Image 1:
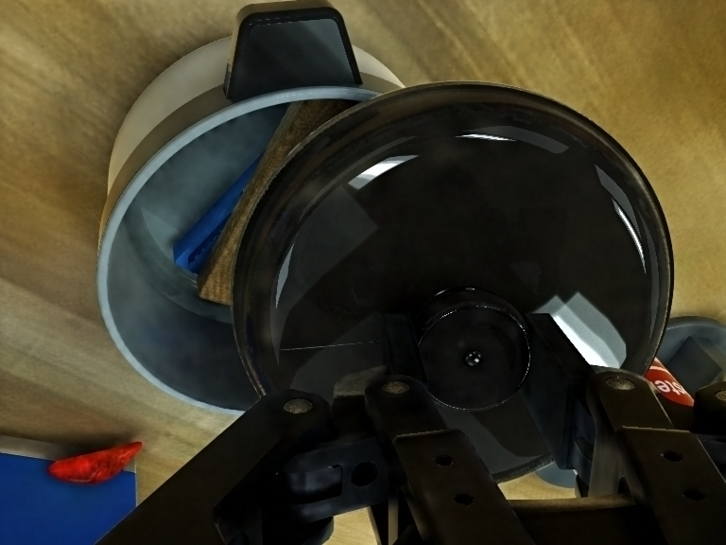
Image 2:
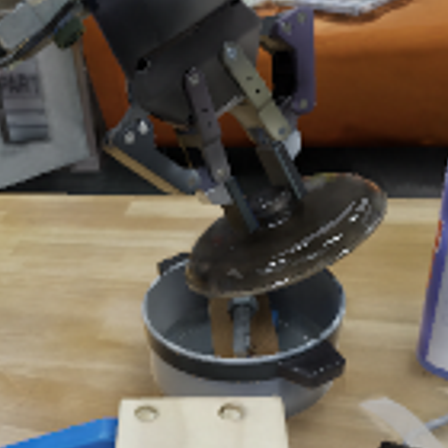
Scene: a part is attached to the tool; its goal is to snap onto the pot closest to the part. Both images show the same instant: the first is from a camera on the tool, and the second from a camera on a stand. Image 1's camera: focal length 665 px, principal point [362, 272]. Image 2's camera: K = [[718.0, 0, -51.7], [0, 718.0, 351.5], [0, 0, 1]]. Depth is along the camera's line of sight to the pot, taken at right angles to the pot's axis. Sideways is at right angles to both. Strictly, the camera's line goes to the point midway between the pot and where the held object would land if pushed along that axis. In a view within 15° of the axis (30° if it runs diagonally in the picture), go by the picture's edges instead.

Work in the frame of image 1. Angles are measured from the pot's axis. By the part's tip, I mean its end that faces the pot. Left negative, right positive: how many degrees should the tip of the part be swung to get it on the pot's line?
-7°

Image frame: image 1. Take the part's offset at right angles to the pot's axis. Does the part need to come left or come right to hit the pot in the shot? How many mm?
Left, 34.5 mm

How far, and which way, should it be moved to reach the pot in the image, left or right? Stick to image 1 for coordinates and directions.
34.5 mm left

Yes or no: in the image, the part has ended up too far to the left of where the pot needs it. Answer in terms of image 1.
No

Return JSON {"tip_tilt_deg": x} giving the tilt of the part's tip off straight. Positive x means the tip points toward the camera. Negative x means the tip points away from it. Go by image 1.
{"tip_tilt_deg": -21}

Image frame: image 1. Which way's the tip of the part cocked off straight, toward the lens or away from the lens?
Away

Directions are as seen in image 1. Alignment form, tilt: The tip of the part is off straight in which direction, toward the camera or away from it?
The tip is off straight by 21° away from the camera.
